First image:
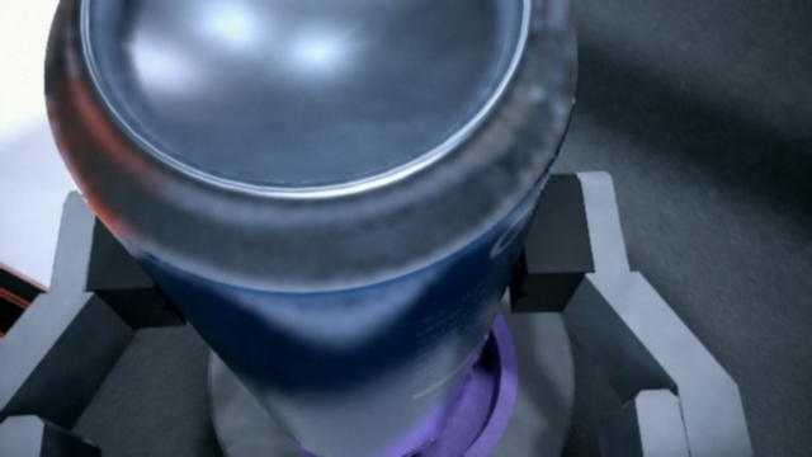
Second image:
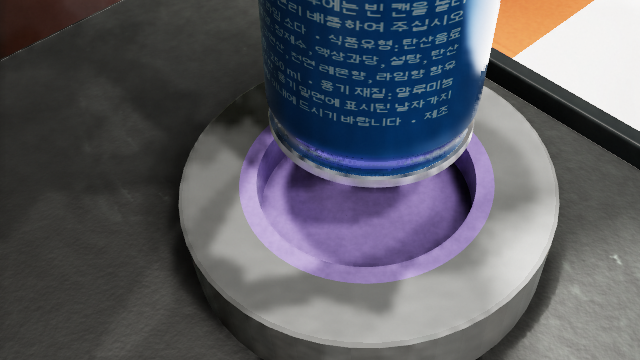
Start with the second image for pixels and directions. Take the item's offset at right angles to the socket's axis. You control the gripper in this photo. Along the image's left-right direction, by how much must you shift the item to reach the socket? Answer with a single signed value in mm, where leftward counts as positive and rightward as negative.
+2 mm

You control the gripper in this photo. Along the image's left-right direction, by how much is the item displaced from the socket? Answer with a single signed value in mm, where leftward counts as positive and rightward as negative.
-2 mm

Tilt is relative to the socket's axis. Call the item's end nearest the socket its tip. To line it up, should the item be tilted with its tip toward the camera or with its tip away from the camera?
Tilt it 4.3° with its tip away from the camera.

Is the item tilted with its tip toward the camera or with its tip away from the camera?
It's tilted 4.3° with its tip toward the camera.

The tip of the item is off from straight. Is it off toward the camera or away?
toward

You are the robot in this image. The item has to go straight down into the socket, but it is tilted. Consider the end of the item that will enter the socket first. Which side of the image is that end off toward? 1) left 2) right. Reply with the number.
1

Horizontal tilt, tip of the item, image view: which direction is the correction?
Right

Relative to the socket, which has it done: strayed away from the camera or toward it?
away

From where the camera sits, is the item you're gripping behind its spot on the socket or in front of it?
Behind

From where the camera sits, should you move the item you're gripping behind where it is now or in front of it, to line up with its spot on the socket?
In front
